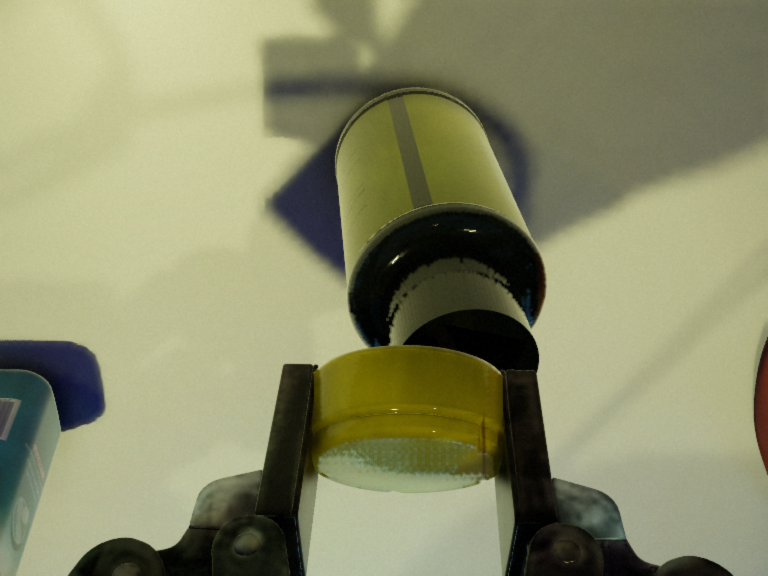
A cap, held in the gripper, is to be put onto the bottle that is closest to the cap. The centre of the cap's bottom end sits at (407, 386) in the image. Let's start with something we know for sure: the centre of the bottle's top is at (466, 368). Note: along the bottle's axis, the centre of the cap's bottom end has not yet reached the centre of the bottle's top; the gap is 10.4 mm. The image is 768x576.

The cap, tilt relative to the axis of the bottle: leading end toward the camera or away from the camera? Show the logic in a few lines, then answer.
If it were straight, the cap would be seen about 42° from end-on
It's seen about 67° from end-on
Its back end leans 67 - 42 = 25° away from the camera, so its leading end points toward the camera
So: toward
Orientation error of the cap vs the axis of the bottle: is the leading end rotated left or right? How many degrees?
right, 11 degrees
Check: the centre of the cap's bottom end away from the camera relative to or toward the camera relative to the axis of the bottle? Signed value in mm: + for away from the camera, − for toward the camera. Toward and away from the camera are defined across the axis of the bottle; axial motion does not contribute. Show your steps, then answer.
Leading end at (407, 386), bottle at (466, 368)
Gap along the axis ≈ 10.4 mm
Pushed straight on, it lands at (402, 354)
Its miss has a component of 26.7 px toward the camera
Scale that way ≈ 3.5 px/mm
Offset = 26.7 / 3.5 = 7.6 mm
So: -7.6
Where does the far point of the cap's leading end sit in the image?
(424, 419)
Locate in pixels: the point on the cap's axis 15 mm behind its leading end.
(406, 457)
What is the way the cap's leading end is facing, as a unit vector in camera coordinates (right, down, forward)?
[0.02, -0.87, 0.49]
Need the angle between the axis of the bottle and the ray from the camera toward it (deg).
41 degrees
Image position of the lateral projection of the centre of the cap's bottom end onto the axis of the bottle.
(474, 400)
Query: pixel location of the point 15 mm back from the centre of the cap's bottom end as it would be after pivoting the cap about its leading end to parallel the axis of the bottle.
(416, 438)
